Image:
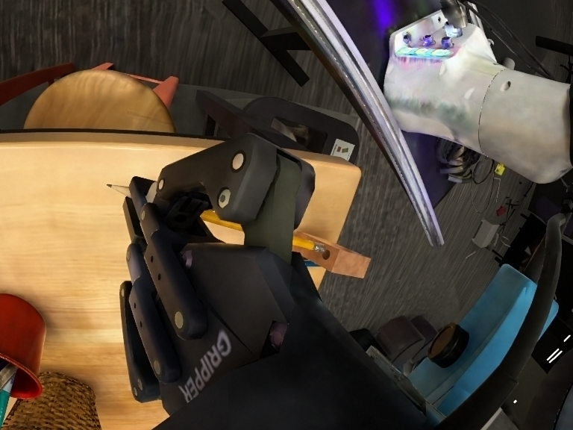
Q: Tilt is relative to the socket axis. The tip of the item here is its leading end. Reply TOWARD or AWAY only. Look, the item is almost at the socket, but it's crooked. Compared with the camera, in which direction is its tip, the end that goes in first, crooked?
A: AWAY
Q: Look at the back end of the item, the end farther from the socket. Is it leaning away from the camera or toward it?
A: Toward it
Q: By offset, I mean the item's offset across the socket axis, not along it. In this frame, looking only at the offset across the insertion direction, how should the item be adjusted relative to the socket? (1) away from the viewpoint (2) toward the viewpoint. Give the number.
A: 1
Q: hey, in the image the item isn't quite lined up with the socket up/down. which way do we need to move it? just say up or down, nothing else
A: down
